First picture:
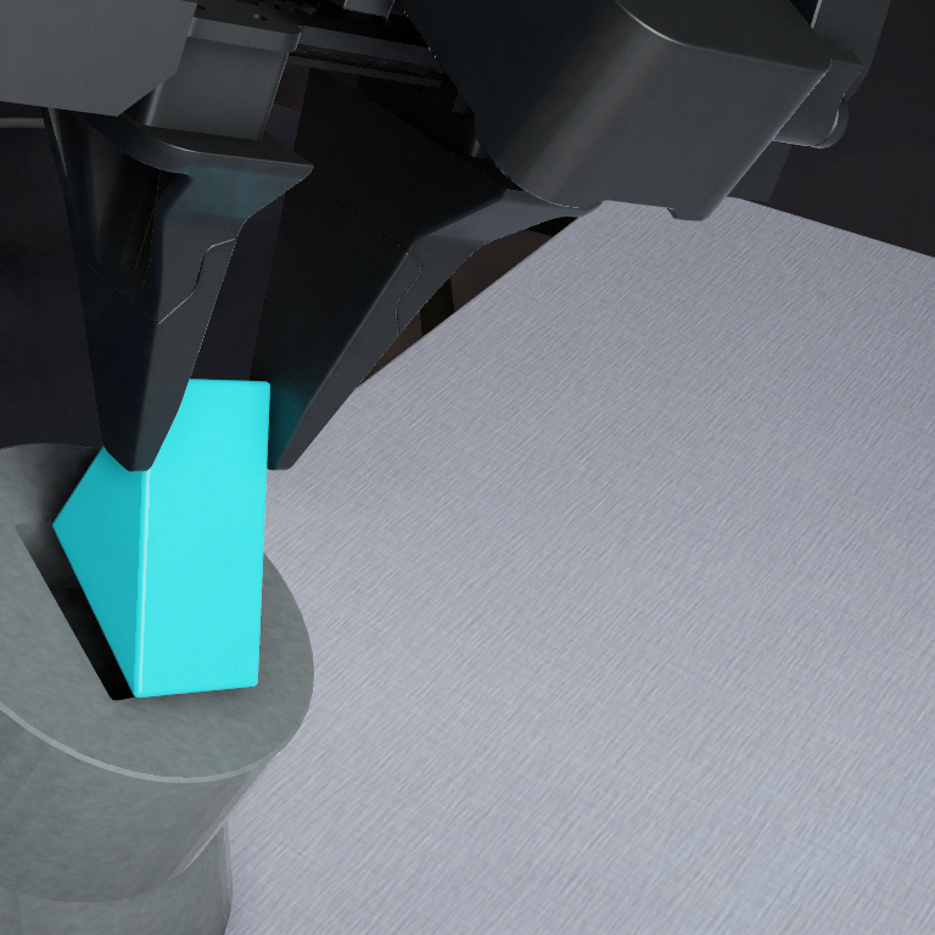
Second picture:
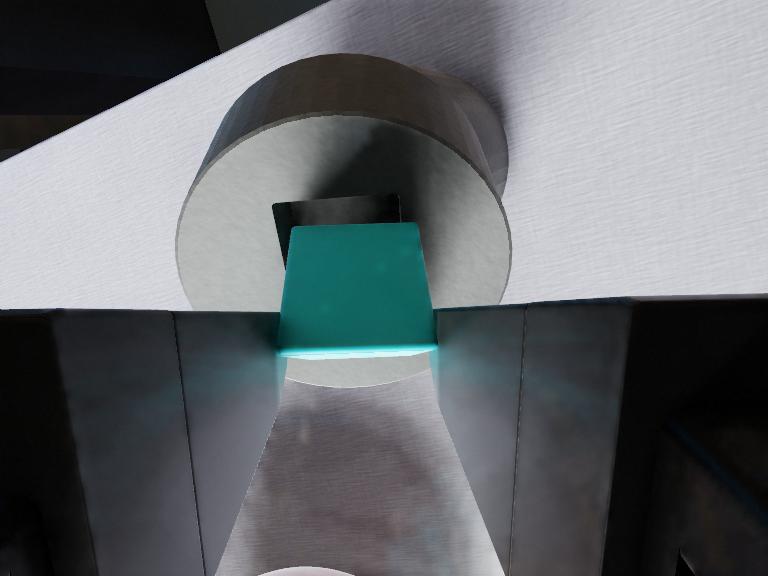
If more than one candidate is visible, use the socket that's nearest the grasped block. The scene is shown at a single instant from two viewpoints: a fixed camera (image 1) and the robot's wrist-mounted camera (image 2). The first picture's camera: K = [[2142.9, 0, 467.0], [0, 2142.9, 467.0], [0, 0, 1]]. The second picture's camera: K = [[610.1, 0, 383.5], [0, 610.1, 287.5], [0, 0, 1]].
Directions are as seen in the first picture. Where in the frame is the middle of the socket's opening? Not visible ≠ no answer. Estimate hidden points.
(124, 602)
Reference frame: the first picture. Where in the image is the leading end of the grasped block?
(152, 606)
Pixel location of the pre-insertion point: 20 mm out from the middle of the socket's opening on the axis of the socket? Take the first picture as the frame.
(171, 534)
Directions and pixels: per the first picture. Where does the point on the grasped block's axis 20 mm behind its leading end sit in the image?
(202, 539)
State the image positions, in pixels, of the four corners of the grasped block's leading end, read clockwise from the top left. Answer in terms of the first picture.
(48, 524), (170, 521), (256, 688), (132, 700)
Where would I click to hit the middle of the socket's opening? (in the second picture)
(345, 273)
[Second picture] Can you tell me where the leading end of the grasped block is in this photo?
(357, 293)
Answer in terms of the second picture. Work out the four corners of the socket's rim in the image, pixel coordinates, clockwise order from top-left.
(270, 203), (399, 192), (409, 332), (300, 340)
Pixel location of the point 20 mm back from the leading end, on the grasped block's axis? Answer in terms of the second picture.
(359, 350)
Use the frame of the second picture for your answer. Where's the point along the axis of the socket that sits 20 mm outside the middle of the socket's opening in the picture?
(343, 326)
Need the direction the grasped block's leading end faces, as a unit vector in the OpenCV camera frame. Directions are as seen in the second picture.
[-0.05, -0.62, 0.79]
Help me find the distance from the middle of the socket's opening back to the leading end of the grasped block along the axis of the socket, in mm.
3.2
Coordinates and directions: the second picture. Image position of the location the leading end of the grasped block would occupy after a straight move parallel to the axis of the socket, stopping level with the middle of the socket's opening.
(357, 285)
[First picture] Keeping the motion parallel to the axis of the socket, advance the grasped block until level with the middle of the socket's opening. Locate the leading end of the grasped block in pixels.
(145, 617)
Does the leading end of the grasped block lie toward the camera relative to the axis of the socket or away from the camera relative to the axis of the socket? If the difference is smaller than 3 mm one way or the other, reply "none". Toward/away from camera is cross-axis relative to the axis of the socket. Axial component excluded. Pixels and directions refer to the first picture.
none
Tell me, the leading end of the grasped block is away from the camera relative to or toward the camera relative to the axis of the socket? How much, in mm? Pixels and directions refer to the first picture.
0.3 mm toward
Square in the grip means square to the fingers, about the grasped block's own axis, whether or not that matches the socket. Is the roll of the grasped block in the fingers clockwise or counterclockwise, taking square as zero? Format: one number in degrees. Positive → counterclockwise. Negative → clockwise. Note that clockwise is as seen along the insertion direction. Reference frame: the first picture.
1
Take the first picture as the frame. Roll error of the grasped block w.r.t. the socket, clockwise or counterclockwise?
clockwise
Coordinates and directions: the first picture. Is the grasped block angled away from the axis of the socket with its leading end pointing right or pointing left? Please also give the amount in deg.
1° left
